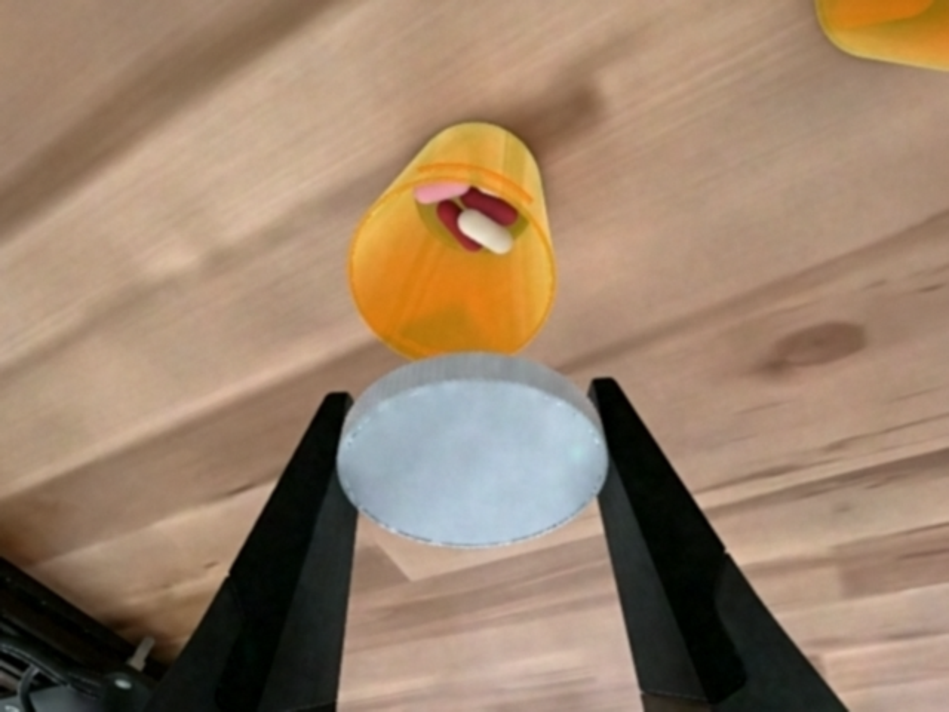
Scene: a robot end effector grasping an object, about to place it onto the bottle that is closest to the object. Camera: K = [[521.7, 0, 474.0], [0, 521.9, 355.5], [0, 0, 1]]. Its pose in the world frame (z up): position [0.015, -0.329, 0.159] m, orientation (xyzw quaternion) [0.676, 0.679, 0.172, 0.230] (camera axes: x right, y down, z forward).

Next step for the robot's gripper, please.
Tilt the object's tail end 6.6° left and 6.2° closer to the camera, pivoting on its leading end. Move the object 10 mm left and 19 mm closer to the camera. Then slide it straight on.
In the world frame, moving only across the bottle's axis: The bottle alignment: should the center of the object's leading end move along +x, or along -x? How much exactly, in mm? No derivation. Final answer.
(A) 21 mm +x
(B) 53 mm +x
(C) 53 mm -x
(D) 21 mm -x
D
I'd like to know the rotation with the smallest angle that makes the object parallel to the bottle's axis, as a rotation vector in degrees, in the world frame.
[5, -7, 0]
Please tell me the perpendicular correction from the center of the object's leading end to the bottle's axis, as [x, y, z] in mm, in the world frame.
[-20.7, -6.0, 0.0]
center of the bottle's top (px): (450, 284)
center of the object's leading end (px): (472, 449)
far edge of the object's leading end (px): (454, 520)
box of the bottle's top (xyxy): [347, 177, 556, 370]
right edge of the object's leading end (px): (596, 459)
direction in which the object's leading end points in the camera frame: [-0.02, -0.65, 0.76]
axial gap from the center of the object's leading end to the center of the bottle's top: 24 mm
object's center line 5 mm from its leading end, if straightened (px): (470, 469)
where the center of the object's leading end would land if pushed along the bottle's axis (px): (482, 371)
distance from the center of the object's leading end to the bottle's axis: 22 mm
